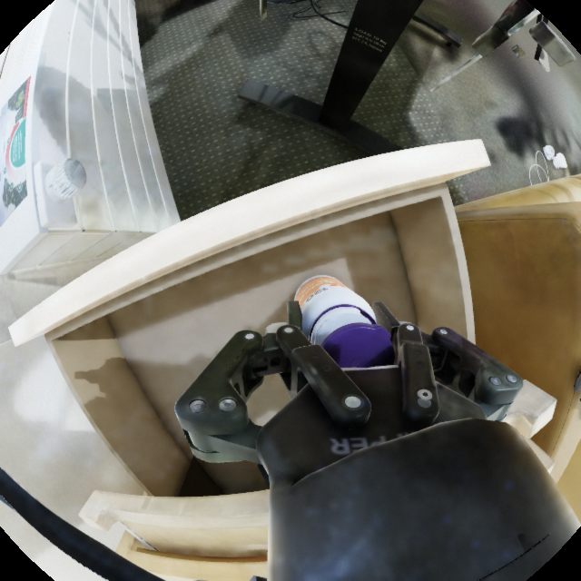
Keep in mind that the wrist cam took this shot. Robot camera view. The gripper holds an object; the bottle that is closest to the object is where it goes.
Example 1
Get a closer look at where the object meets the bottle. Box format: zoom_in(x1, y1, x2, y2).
zoom_in(300, 300, 430, 430)
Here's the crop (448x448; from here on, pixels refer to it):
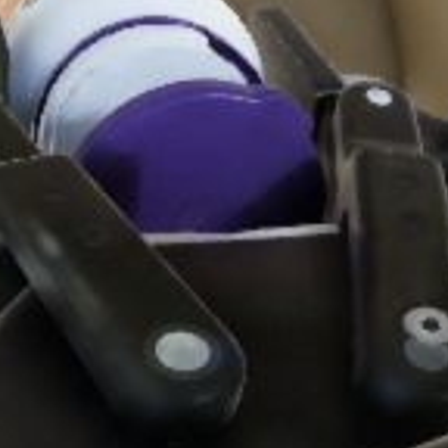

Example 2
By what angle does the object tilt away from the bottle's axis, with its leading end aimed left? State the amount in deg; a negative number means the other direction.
1

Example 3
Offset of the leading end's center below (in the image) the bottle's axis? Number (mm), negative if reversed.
0.5

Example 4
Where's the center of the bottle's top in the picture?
(160, 151)

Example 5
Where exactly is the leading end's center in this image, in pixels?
(192, 207)

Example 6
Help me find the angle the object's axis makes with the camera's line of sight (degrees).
31°

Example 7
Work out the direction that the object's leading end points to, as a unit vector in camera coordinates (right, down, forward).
[-0.04, -0.17, 0.98]

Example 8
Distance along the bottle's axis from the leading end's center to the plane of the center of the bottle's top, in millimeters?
19.7 mm

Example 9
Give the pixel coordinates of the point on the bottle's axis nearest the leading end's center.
(193, 203)

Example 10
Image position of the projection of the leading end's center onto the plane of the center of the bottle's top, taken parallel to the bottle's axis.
(160, 154)
